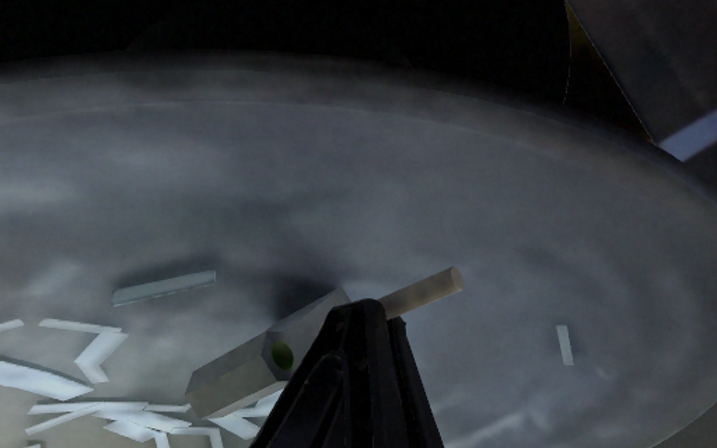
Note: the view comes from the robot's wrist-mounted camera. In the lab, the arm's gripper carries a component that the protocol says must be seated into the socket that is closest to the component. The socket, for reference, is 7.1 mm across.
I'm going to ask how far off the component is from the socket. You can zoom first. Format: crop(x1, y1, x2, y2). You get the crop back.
crop(240, 220, 450, 430)
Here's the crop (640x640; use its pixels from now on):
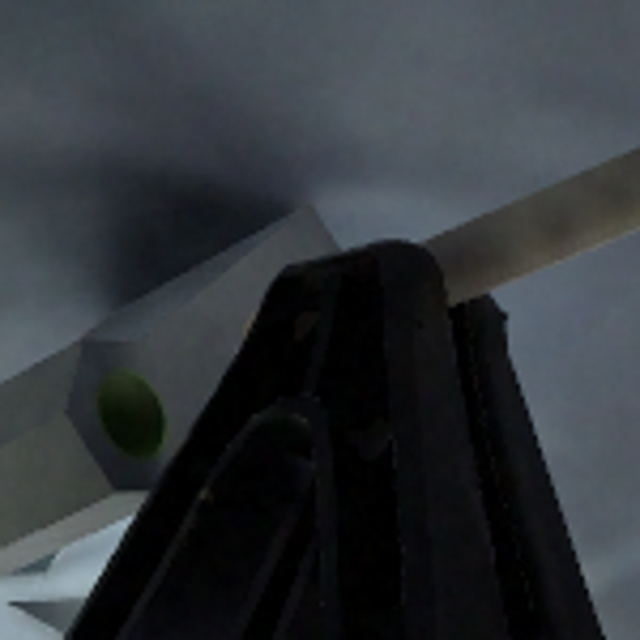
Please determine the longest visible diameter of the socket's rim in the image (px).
88 px
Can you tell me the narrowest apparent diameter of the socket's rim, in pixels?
59 px
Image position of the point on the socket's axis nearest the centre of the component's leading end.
(242, 358)
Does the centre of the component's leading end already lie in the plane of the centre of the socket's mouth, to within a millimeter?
no
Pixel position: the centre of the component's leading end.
(264, 346)
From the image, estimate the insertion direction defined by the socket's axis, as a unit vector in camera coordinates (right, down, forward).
[-0.74, 0.46, 0.48]
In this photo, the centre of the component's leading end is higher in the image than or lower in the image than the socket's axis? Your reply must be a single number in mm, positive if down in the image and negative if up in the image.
0.0
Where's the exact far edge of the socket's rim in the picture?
(158, 401)
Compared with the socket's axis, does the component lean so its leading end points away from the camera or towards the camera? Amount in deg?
0°
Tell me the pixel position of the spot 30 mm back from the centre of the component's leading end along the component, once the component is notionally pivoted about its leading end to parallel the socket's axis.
(565, 191)
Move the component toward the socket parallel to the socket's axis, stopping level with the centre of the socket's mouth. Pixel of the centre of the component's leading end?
(156, 402)
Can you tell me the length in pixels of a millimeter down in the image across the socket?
12.4
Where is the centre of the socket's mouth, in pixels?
(132, 414)
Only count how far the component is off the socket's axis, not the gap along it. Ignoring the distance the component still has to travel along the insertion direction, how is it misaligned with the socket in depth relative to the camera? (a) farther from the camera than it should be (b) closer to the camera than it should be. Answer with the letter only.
a
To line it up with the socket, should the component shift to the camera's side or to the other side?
the camera's side
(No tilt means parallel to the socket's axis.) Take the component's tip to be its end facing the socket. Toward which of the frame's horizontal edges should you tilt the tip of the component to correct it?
Toward the bottom edge
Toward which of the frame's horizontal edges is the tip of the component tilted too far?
Toward the top edge
